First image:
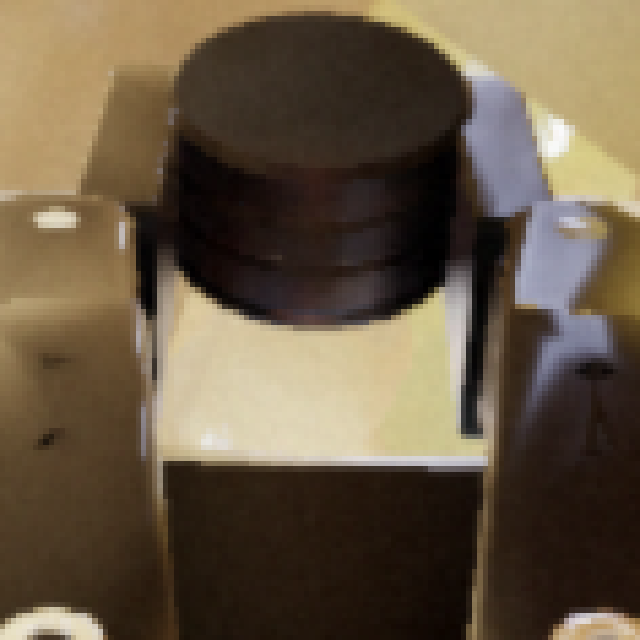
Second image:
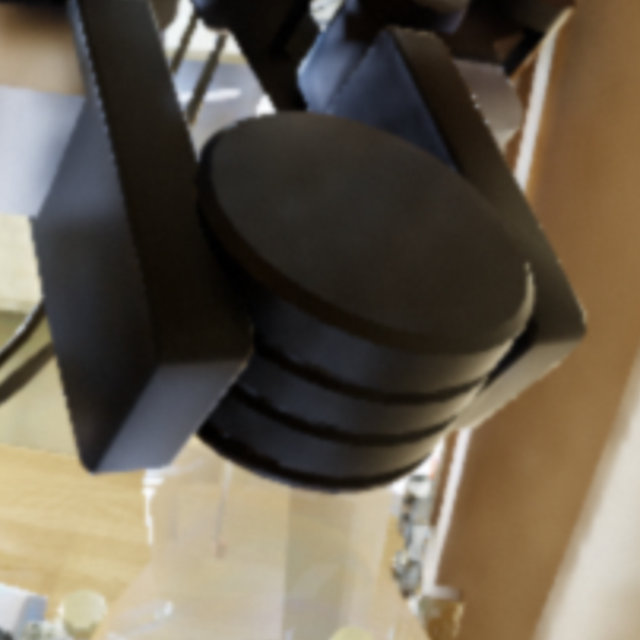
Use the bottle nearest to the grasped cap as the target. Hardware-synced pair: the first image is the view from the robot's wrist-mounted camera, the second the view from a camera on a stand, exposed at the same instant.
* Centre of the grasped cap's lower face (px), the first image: (314, 236)
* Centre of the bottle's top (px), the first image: (301, 324)
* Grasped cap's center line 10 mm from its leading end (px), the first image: (317, 155)
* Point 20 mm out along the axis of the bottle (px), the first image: (352, 205)
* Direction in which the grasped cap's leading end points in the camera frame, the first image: [0.00, 0.84, 0.54]
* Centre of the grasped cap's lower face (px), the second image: (297, 362)
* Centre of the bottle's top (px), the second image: (269, 478)
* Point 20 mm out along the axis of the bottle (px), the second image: (276, 317)
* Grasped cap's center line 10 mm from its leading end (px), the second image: (338, 283)
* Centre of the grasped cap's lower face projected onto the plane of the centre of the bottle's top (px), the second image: (290, 472)
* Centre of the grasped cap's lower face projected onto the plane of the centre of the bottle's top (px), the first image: (280, 319)
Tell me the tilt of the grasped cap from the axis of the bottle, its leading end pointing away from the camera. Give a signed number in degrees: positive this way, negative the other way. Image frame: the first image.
-9
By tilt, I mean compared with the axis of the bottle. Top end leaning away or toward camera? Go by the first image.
away
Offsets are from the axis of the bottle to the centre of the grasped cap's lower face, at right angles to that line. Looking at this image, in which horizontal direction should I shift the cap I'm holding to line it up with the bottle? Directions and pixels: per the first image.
To the right.
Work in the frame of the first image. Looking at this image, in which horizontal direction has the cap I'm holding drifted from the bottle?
To the left.
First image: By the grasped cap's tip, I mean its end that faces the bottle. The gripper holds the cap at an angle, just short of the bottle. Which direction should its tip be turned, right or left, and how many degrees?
Left, 16 degrees
